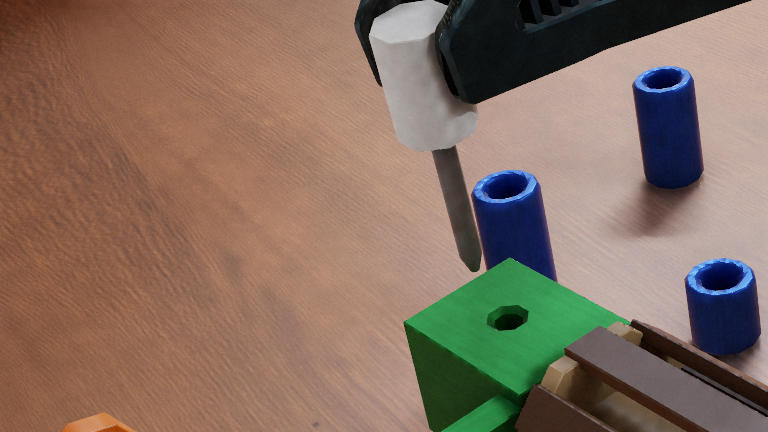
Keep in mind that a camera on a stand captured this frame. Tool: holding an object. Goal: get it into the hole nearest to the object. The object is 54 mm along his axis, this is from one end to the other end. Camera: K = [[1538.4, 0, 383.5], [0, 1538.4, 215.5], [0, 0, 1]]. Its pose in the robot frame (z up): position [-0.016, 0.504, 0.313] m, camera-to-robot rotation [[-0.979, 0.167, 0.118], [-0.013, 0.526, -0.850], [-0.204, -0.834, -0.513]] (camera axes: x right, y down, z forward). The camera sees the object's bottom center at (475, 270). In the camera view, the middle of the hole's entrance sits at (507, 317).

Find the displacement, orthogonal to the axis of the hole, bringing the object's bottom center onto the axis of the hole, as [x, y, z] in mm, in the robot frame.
[-4.1, -1.6, 0.0]

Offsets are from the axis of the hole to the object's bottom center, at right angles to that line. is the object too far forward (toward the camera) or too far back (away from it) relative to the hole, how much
too far forward, 1.3 mm

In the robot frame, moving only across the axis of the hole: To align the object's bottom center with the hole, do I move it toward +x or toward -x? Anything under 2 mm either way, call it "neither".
-x

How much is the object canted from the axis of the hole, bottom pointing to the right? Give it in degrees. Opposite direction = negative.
2

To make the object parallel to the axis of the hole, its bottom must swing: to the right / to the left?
left

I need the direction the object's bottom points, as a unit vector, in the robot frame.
[-0.03, -0.05, -1.00]

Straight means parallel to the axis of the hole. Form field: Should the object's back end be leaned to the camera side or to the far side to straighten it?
The back end should be leaned 3° to the far side.
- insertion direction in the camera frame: [0.20, 0.83, 0.51]
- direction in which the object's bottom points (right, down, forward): [0.24, 0.80, 0.55]
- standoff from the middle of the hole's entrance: 13.2 mm
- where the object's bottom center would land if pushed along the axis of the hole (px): (487, 326)
